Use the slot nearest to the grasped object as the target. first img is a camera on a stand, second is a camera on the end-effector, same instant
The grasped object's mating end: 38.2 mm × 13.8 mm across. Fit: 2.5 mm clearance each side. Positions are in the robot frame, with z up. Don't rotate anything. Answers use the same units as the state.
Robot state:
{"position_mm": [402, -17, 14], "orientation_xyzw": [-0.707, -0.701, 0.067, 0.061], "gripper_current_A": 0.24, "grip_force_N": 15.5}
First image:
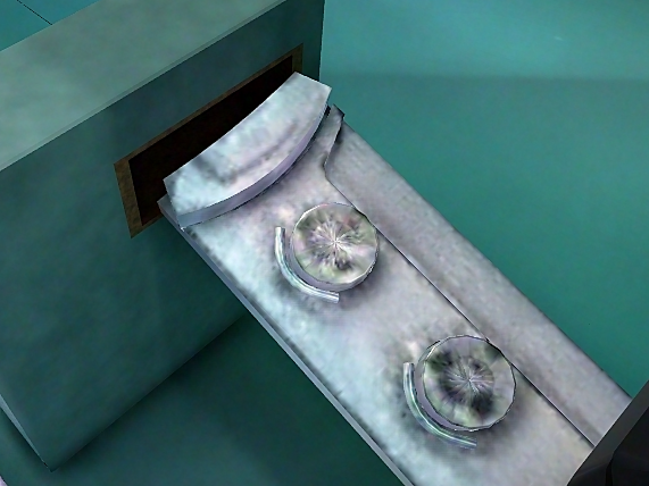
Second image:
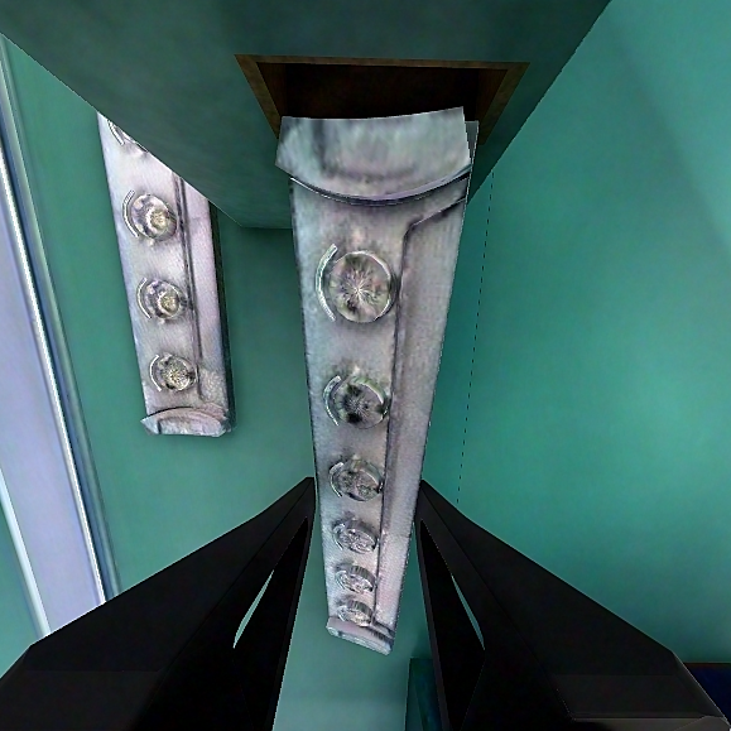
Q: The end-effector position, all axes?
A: [402, -17, 14]
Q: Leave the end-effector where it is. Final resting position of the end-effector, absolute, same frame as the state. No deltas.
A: [402, -17, 14]
